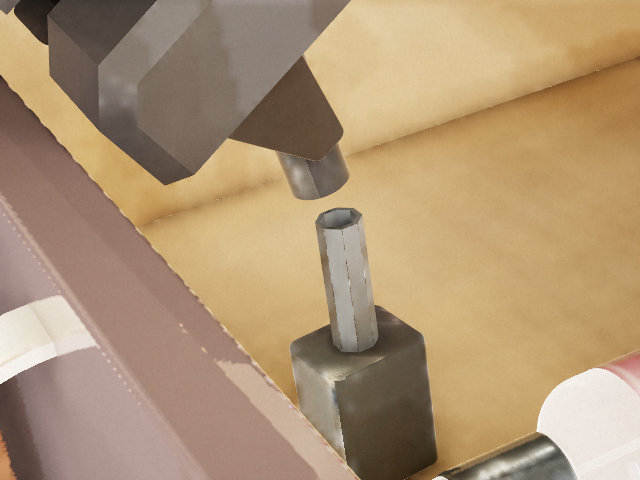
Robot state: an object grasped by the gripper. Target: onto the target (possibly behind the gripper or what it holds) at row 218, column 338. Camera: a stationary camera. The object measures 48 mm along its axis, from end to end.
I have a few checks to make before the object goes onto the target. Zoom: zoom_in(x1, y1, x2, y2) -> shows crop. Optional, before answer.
zoom_in(250, 150, 370, 270)
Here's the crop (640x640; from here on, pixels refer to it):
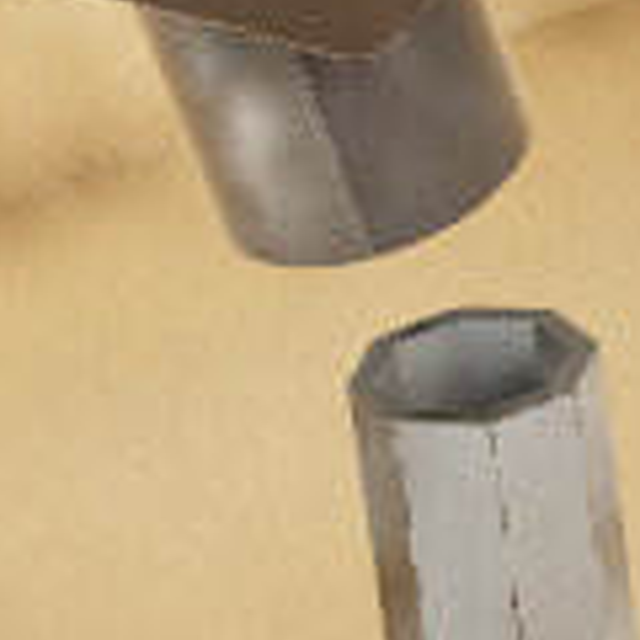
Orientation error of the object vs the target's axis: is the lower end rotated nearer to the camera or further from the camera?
further
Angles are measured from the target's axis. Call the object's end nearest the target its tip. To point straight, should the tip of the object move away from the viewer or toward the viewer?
toward
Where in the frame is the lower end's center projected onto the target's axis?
x=454, y=239
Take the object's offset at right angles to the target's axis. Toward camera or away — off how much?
9 mm away from the camera.
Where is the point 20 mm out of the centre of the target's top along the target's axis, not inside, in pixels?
x=422, y=12
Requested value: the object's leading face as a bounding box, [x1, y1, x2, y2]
[215, 67, 532, 268]
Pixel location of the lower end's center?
x=373, y=166
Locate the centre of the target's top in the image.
x=472, y=364
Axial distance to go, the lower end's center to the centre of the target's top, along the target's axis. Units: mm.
7 mm
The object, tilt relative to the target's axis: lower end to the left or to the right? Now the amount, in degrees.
right, 11 degrees
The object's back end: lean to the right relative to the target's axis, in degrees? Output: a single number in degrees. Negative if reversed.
-11
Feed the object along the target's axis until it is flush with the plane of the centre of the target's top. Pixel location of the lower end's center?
x=391, y=289
